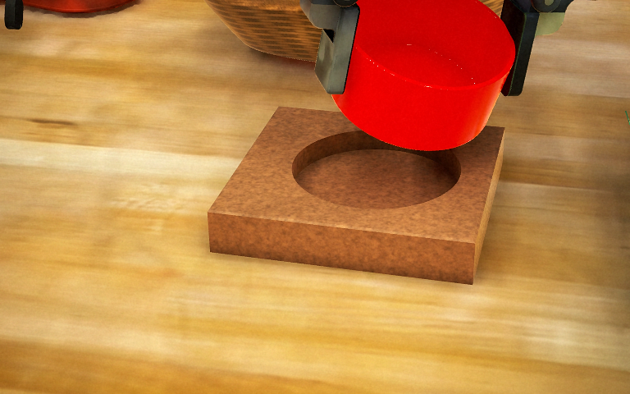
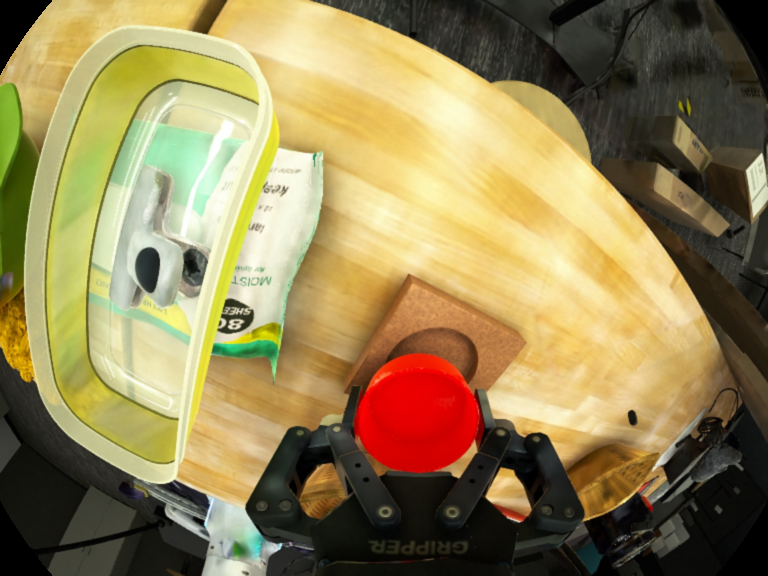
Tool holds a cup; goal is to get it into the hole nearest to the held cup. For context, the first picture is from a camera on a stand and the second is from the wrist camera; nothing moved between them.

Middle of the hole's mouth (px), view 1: [376, 166]
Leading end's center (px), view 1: [408, 95]
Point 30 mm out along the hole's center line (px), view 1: [376, 103]
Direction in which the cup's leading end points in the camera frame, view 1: [-0.19, 0.69, 0.70]
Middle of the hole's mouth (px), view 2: [432, 368]
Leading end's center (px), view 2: [417, 401]
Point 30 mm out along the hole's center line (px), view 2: [440, 395]
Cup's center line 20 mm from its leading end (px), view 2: [418, 414]
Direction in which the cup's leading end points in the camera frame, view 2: [0.09, -0.07, 0.99]
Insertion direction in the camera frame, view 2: [-0.05, -0.38, 0.92]
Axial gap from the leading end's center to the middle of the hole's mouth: 30 mm
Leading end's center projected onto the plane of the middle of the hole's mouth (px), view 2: [412, 374]
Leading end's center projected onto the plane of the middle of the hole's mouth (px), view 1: [406, 157]
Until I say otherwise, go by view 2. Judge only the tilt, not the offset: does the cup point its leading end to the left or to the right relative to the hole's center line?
Right
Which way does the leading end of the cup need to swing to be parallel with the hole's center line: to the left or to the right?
Left
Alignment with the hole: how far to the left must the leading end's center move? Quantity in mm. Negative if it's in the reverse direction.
-16
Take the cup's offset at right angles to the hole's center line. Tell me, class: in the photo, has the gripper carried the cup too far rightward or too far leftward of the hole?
It has carried it too far leftward.
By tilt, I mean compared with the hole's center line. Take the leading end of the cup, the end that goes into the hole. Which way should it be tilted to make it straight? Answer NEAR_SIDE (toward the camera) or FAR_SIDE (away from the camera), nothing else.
NEAR_SIDE
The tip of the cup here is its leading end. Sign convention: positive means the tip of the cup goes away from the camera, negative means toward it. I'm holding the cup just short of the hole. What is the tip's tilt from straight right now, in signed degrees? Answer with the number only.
20
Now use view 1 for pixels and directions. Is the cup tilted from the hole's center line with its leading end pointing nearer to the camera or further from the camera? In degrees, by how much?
15° further
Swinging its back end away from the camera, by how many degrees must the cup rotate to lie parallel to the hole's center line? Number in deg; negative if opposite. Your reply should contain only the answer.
15
